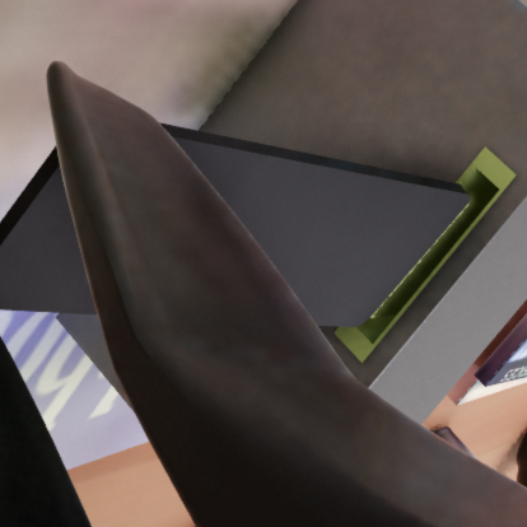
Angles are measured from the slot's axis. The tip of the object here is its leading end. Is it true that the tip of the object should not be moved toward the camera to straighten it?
Yes
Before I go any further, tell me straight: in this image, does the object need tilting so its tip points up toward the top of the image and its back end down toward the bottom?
Yes
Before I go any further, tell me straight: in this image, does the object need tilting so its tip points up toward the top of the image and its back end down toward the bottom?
Yes
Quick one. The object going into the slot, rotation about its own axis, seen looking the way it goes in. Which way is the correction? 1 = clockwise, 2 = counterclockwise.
2
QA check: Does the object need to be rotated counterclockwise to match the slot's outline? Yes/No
Yes
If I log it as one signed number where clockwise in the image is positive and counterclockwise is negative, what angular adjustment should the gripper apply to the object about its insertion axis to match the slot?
-4°
